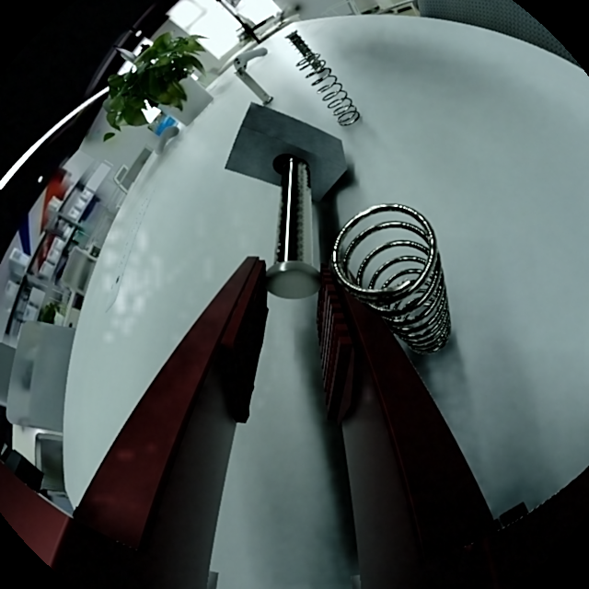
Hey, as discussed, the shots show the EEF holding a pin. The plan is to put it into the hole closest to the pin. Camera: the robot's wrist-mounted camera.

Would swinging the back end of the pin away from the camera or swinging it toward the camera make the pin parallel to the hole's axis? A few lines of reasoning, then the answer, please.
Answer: Leading end at (296, 168)
50 mm back along its center line: (293, 259)
If it were straight, that would be at (291, 266)
The difference has a component of 6.8 px toward the camera
At about 1.68 px/mm, that's 6.8 / 1.68 = 4.0 mm
Its back end leans asin(4.0 / 50) = 5° that way, so its leading end points away from the camera
Final answer: Away

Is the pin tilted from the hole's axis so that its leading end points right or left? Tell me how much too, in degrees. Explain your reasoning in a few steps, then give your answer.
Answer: Leading end at (296, 168)
50 mm back along its center line: (293, 259)
If it were straight, that would be at (291, 266)
The difference has a component of 1.3 px right
At about 3.24 px/mm, that's 1.3 / 3.24 = 0.4 mm
Its back end leans asin(0.4 / 50) = 0° that way
Final answer: 0°

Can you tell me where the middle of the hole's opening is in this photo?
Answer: (286, 165)

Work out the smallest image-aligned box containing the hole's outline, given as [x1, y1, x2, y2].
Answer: [272, 153, 300, 175]

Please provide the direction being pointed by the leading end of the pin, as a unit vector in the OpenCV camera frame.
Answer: [0.02, -0.88, 0.48]

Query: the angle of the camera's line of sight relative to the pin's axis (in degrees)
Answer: 33

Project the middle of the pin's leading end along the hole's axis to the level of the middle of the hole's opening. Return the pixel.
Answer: (296, 165)

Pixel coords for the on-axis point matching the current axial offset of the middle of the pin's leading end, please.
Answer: (286, 168)
